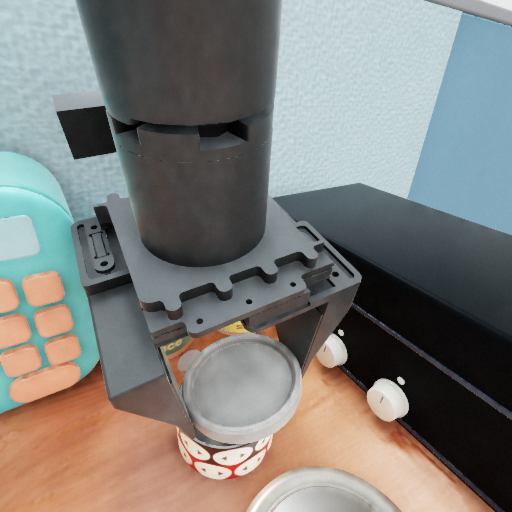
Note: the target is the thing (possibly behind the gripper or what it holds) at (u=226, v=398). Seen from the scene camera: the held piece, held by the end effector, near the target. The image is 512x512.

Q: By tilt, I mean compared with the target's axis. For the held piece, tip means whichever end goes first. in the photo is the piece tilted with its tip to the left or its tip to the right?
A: right
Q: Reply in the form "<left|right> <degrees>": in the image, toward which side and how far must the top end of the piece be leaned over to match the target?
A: right 9
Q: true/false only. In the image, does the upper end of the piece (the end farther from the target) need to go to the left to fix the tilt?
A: false
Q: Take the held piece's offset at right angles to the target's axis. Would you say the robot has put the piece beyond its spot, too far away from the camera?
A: No
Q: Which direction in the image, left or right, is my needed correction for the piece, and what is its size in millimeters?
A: Left, 9.8 mm
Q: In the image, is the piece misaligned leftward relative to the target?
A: No
